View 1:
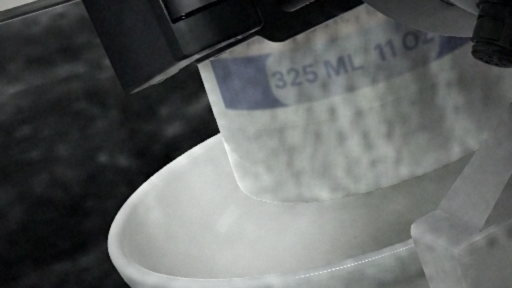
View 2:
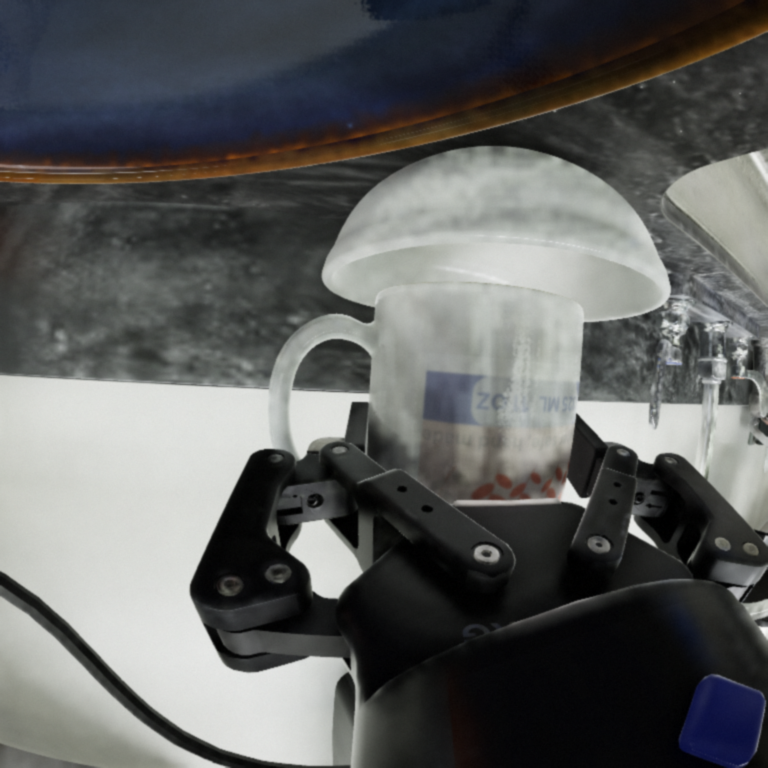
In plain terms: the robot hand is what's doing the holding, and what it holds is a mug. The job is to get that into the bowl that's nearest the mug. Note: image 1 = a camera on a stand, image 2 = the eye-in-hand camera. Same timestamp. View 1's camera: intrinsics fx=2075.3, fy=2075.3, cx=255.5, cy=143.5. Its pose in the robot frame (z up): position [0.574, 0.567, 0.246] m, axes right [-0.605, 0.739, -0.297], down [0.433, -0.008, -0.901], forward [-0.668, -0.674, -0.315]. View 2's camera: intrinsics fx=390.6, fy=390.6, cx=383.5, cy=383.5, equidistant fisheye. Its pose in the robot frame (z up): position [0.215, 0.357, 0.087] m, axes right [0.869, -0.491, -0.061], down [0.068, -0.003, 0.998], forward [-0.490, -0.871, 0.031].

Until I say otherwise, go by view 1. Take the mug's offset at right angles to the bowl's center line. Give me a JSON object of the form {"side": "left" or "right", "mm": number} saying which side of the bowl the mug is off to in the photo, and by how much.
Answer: {"side": "right", "mm": 9.9}
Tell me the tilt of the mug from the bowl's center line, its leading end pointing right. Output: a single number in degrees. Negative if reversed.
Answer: 0.3
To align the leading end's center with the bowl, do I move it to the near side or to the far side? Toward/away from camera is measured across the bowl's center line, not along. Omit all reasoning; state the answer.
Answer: Far side
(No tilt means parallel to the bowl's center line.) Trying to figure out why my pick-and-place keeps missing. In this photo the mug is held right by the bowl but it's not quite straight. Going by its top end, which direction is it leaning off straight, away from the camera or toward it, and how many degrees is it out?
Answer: Away from the camera, 2.4°
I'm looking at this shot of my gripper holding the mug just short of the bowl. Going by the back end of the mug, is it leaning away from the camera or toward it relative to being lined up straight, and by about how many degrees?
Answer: Away from the camera, 2.4°
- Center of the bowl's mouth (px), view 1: (349, 161)
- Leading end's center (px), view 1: (380, 142)
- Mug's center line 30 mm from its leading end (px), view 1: (348, 40)
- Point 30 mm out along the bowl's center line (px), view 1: (317, 62)
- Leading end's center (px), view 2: (479, 302)
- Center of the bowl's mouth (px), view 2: (496, 297)
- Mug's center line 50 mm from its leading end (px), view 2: (470, 428)
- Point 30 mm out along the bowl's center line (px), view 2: (493, 370)
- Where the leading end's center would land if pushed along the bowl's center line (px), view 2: (480, 292)
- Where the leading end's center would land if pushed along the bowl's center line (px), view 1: (384, 154)
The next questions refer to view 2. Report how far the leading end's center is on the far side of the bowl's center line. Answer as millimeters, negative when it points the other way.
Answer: -8.1
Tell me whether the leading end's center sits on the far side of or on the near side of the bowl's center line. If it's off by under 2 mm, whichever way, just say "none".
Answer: Near side
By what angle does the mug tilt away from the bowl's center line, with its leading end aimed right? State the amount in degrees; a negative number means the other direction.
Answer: 1.1
